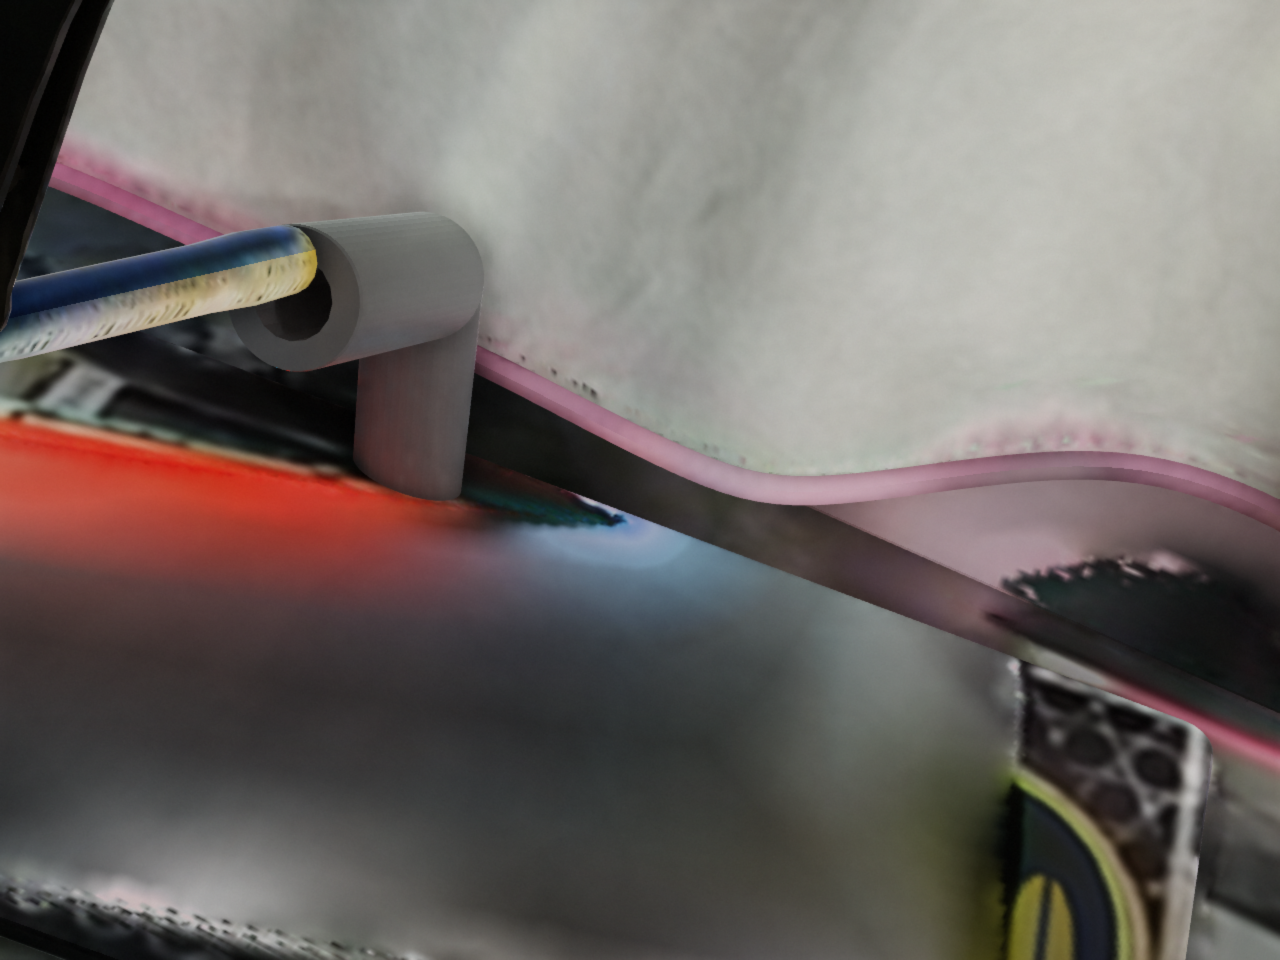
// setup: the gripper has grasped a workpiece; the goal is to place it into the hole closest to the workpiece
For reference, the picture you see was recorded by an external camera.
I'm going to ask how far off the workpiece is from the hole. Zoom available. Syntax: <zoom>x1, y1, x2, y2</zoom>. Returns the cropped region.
<zoom>50, 110, 360, 420</zoom>
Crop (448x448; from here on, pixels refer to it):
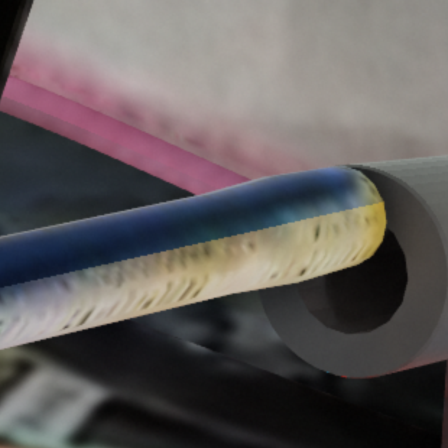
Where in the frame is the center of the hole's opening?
[350, 272]
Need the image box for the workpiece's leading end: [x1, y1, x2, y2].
[299, 165, 385, 265]
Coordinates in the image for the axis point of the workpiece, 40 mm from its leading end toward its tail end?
[28, 286]
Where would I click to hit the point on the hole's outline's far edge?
[295, 280]
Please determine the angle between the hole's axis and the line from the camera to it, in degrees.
26°
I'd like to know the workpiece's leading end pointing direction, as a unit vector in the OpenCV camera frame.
[0.38, -0.21, 0.90]
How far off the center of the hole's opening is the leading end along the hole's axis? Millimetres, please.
2 mm
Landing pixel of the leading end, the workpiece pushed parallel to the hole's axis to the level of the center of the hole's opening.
[351, 214]
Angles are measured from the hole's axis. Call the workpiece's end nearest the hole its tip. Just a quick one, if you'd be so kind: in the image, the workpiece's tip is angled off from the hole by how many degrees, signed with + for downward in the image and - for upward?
-3°
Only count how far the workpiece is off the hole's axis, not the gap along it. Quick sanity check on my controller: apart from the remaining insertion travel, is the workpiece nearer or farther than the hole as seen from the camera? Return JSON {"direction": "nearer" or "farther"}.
{"direction": "nearer"}
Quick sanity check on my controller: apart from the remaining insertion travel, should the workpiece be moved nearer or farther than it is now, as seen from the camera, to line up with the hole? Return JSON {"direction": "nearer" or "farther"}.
{"direction": "farther"}
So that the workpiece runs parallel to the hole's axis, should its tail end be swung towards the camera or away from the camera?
towards
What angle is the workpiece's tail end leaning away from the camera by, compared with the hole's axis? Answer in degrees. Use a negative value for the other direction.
6
